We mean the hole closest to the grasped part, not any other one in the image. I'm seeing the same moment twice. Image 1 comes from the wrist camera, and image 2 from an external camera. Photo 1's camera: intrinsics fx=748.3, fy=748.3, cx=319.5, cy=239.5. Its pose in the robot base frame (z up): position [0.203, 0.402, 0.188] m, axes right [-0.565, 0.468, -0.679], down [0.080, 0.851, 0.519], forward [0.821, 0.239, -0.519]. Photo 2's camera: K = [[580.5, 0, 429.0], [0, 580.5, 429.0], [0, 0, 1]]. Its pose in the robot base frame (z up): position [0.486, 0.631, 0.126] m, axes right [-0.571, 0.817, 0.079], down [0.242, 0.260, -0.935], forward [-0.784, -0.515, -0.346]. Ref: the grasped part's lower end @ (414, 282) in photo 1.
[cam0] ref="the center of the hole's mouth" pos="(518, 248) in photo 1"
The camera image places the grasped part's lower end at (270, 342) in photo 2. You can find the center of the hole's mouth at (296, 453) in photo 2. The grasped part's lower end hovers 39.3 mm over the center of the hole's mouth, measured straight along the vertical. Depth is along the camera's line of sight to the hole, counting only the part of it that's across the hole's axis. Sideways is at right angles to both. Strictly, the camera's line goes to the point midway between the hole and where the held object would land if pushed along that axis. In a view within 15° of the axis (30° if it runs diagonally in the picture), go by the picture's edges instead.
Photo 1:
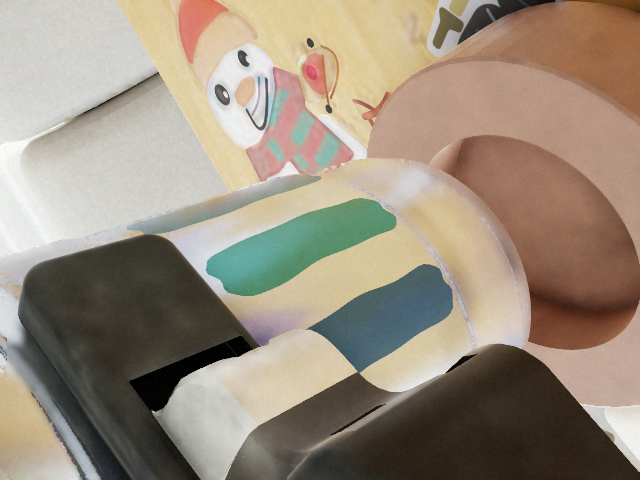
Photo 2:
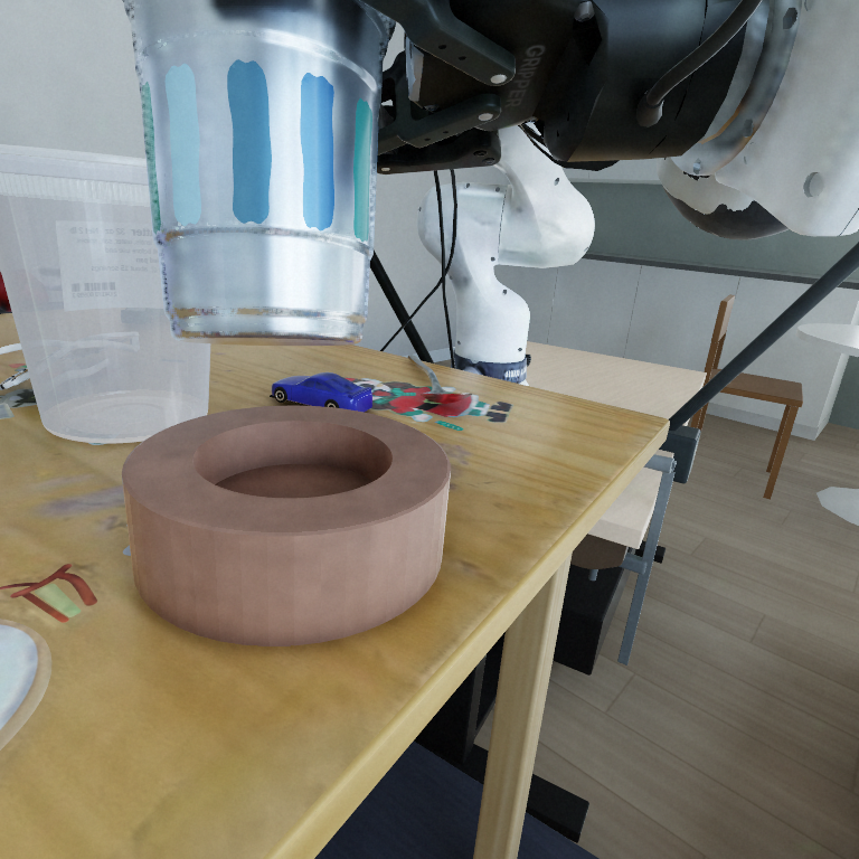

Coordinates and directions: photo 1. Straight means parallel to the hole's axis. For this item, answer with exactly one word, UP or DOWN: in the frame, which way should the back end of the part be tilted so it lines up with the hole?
DOWN
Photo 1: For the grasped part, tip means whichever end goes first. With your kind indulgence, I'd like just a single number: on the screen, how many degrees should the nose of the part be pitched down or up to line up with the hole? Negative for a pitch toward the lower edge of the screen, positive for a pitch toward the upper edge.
+6.1°
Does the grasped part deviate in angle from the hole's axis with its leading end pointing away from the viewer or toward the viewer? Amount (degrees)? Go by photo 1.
Away, 13.7°
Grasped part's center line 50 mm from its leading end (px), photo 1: (277, 367)
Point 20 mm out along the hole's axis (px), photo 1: (478, 286)
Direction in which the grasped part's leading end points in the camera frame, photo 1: [0.66, -0.32, 0.68]
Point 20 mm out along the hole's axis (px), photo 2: (296, 402)
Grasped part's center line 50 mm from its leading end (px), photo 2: (267, 199)
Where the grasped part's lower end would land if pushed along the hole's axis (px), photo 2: (272, 443)
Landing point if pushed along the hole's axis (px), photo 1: (499, 206)
